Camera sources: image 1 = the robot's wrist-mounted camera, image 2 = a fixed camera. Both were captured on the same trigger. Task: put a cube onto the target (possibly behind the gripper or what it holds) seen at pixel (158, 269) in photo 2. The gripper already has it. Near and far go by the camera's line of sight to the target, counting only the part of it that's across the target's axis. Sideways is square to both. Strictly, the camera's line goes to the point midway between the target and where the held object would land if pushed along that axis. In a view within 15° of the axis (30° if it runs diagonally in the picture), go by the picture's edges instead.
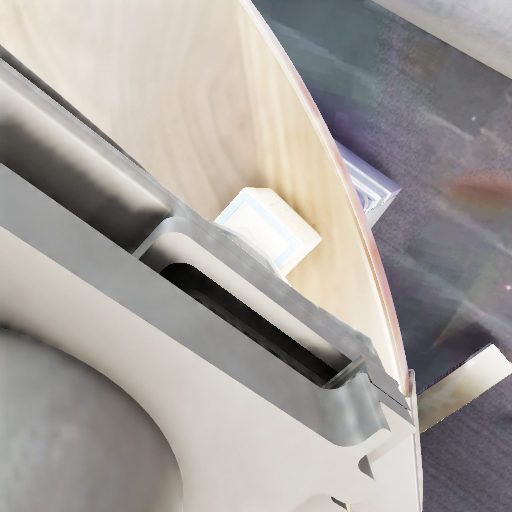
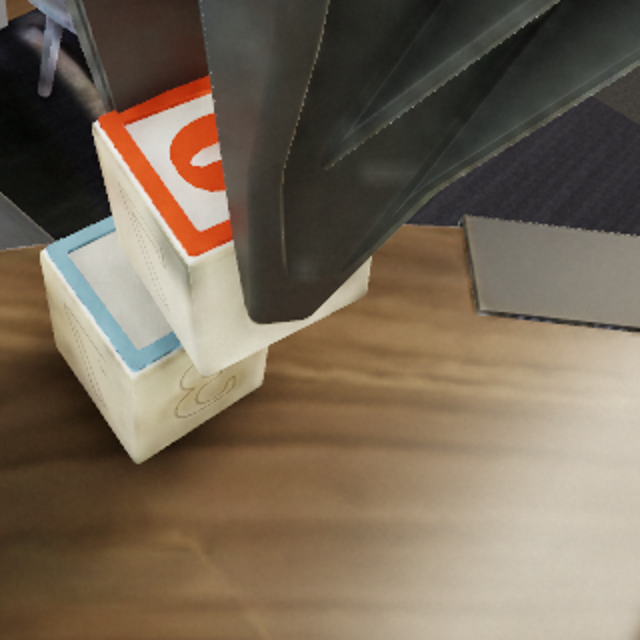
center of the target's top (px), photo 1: x=245, y=245
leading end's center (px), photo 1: x=241, y=286
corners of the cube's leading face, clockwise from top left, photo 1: x=187, y=277, x=247, y=225, x=300, y=296, x=236, y=346
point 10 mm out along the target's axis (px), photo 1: x=234, y=249
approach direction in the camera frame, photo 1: [0.33, -0.16, 0.93]
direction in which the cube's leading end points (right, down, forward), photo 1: [0.37, -0.06, 0.93]
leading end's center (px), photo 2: x=241, y=270
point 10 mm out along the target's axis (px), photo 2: x=160, y=230
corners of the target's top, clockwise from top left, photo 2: x=38, y=245, x=179, y=183, x=276, y=292, x=132, y=371
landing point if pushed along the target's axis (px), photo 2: x=238, y=285
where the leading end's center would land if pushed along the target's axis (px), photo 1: x=245, y=283
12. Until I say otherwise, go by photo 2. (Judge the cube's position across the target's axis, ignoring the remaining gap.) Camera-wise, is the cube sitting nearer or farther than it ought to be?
nearer
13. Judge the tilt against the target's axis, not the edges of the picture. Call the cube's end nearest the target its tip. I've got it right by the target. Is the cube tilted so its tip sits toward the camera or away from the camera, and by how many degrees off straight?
Tip away from the camera, 2°
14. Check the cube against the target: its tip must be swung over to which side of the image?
Left
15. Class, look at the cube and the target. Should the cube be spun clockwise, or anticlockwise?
anticlockwise
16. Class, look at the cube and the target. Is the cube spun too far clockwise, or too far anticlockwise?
clockwise
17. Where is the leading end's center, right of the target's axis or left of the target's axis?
right
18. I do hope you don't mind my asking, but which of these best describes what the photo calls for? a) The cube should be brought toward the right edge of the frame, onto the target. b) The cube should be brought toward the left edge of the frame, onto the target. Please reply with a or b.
b
